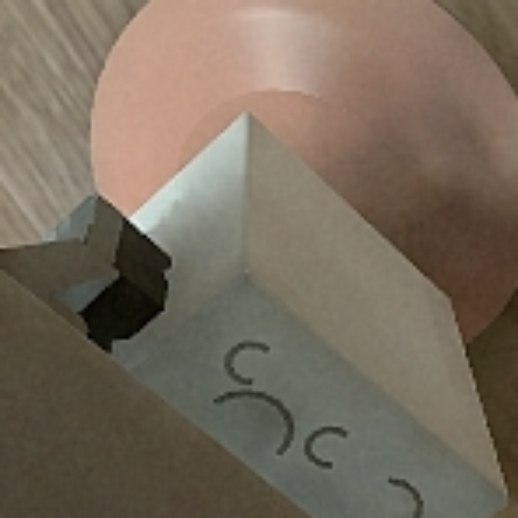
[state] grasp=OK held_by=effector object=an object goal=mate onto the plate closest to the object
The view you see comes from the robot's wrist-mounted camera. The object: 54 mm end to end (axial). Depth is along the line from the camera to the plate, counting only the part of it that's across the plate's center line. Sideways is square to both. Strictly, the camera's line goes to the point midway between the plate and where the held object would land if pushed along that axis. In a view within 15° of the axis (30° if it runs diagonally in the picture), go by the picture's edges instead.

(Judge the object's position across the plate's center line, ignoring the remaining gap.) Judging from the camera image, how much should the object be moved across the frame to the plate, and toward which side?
4 mm toward the left
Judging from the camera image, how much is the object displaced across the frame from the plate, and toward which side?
4 mm toward the right
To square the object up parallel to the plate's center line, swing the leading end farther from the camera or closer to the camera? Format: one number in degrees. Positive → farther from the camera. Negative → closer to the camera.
-10
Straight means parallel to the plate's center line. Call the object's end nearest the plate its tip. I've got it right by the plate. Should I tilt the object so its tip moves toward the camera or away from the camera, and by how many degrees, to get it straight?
Tip toward the camera, 10°
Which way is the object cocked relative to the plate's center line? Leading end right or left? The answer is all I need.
left
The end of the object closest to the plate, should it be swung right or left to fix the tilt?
It should be swung right.
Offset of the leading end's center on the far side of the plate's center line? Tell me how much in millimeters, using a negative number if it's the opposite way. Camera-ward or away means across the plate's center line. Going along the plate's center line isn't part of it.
1
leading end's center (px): (246, 298)
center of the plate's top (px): (288, 203)
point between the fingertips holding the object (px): (256, 377)
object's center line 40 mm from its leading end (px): (245, 441)
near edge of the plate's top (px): (358, 99)
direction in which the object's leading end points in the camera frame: [-0.02, -0.43, 0.90]
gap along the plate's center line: 33 mm
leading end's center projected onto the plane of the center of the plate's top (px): (299, 217)
